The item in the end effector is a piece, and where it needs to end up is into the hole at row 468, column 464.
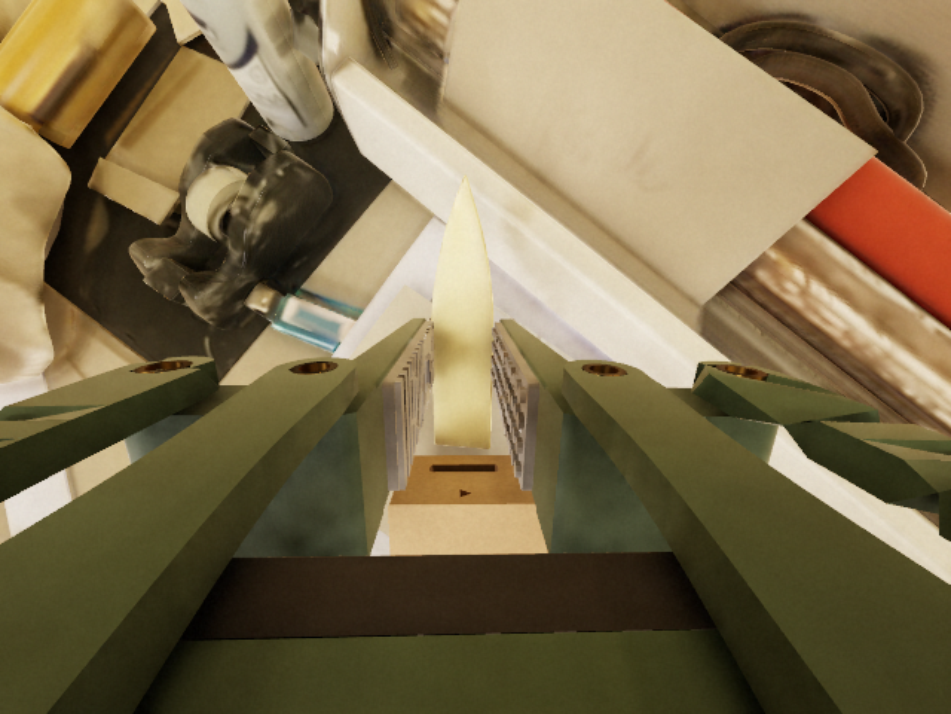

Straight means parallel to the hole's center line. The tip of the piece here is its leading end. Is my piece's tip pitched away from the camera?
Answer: Yes.

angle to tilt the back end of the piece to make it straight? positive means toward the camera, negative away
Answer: -2°

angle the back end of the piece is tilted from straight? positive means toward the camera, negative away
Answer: +2°

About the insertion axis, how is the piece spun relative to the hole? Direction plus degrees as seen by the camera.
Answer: CW 9°

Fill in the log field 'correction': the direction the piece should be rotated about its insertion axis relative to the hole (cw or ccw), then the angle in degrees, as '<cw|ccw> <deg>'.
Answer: ccw 9

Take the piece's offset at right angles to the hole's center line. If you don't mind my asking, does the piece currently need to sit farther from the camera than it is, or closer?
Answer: closer

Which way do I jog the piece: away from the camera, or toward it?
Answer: toward

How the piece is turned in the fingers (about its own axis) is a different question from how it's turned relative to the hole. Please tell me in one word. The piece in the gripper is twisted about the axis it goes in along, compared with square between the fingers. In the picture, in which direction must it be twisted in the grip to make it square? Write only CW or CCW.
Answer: CCW

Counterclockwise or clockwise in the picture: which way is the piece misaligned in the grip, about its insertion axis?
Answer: clockwise
